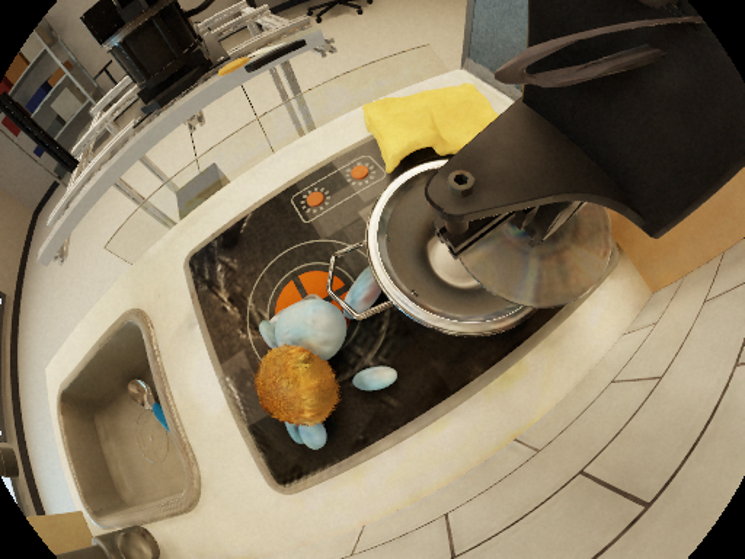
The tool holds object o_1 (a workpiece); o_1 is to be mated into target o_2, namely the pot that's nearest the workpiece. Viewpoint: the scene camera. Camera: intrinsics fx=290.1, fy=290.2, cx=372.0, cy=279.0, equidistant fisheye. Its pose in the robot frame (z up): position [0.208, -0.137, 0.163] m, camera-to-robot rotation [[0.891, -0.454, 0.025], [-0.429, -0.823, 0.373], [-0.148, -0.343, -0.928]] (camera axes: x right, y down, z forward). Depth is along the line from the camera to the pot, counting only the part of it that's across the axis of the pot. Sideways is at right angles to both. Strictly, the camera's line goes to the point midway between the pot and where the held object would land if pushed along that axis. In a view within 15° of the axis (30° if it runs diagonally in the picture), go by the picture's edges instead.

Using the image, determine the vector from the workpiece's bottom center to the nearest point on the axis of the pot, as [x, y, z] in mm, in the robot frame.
[-25.1, 15.8, 0.0]
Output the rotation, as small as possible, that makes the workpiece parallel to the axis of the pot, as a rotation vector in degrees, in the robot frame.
[-2, 10, 0]
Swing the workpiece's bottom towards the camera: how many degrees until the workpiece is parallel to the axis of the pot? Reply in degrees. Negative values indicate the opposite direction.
9.1
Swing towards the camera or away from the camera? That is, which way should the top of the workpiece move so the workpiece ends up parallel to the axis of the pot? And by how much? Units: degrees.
Away, 9.1 degrees
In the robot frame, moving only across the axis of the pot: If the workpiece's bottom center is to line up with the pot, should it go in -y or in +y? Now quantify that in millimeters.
+y, 15.8 mm
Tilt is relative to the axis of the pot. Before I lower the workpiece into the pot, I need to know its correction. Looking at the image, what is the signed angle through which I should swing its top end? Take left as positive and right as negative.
-3.5°
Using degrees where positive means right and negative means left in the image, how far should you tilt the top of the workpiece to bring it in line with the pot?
3.5°
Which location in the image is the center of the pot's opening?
(467, 232)
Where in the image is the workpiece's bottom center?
(534, 217)
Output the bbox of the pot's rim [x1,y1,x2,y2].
[380, 167, 548, 319]
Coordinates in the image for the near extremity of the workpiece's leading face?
(500, 298)
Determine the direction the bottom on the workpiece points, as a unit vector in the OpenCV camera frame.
[0.28, 0.24, 0.93]
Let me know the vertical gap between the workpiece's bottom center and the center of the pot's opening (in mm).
18.3 mm
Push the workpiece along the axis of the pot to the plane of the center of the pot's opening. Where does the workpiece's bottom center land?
(522, 236)
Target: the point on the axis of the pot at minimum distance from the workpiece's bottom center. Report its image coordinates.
(473, 212)
